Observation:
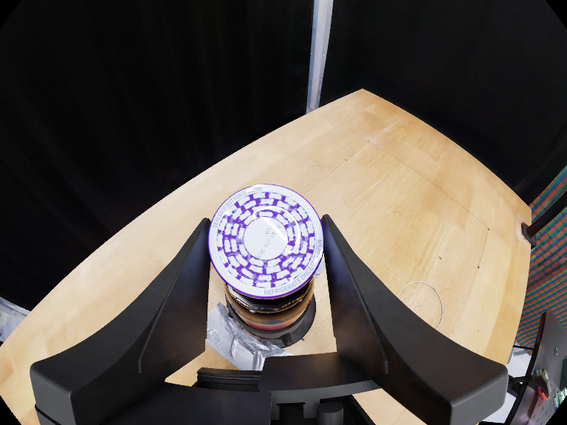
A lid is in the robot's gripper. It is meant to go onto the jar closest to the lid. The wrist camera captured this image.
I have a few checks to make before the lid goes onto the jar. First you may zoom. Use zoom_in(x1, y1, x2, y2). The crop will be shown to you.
zoom_in(150, 140, 370, 360)
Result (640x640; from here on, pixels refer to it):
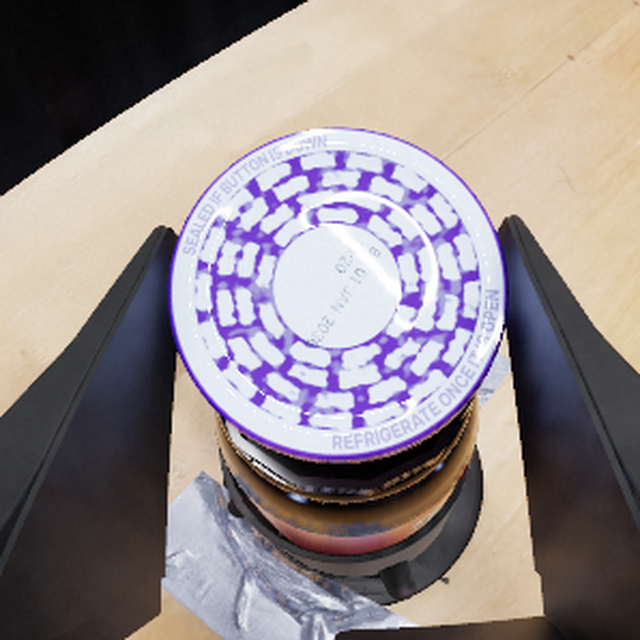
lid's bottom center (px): (338, 292)
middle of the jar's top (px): (342, 356)
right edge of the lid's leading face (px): (503, 278)
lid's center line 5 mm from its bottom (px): (337, 287)
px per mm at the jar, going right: 4.6
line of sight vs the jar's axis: 22°
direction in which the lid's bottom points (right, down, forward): [-0.04, 0.32, 0.95]
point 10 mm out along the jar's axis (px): (340, 338)
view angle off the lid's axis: 12°
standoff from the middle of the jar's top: 20.2 mm
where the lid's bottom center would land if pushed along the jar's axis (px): (341, 334)
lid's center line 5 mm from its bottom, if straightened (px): (337, 280)
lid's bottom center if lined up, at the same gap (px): (339, 317)
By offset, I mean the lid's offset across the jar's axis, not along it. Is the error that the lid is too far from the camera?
Yes
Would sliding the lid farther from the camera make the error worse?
Yes
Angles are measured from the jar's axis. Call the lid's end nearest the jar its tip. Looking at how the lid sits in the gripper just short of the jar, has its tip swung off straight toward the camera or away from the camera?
Its tip has swung 15° away from the camera.
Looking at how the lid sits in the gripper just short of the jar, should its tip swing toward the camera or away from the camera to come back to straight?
Its tip should swing 15° toward the camera.
